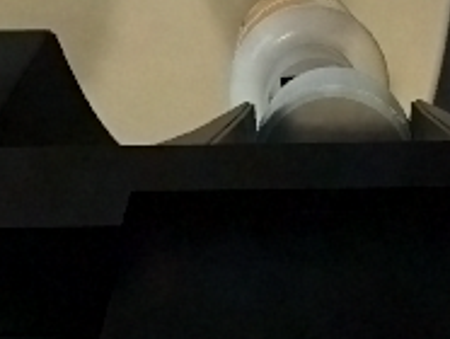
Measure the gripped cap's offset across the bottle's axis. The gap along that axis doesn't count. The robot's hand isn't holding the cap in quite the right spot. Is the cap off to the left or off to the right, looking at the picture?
It's off to the right.
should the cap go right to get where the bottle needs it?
no
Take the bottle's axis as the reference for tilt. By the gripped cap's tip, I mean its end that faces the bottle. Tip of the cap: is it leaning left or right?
Right.
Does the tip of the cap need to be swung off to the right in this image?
No.
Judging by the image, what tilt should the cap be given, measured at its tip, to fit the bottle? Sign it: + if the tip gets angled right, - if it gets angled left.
-9°
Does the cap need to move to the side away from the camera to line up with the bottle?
Yes
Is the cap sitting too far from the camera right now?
No
